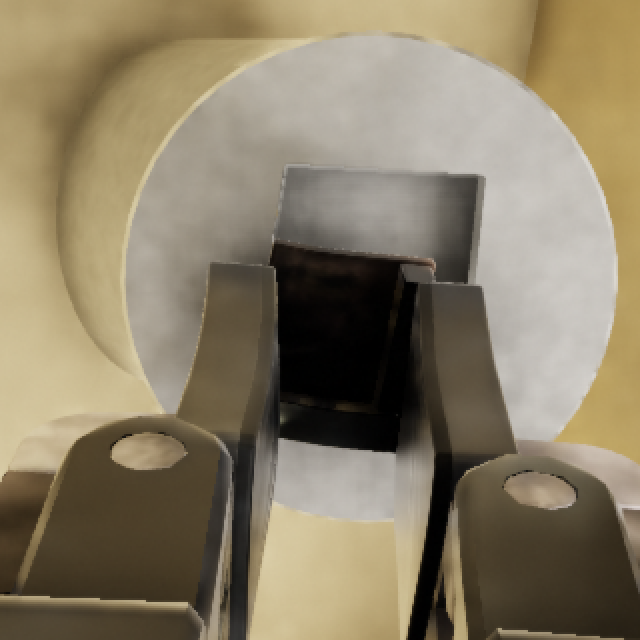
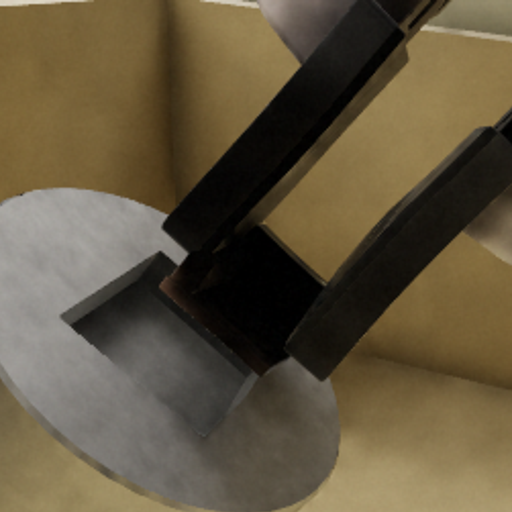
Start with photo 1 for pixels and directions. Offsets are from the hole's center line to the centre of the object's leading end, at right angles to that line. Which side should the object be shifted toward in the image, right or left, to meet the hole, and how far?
Right, 4.0 mm
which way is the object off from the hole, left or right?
left
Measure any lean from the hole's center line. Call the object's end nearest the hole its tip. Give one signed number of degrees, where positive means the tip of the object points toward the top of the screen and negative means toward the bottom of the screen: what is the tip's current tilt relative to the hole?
12
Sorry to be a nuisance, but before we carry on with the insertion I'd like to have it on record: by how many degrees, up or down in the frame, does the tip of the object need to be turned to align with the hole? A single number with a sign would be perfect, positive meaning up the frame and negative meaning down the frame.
-12°
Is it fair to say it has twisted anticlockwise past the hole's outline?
No
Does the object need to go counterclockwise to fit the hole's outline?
Yes
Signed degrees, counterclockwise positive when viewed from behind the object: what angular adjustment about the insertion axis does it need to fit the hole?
+5
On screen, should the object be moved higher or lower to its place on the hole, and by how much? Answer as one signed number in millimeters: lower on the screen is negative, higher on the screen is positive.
+4.7 mm
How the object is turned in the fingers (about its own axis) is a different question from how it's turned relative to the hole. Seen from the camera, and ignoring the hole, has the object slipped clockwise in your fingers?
Yes
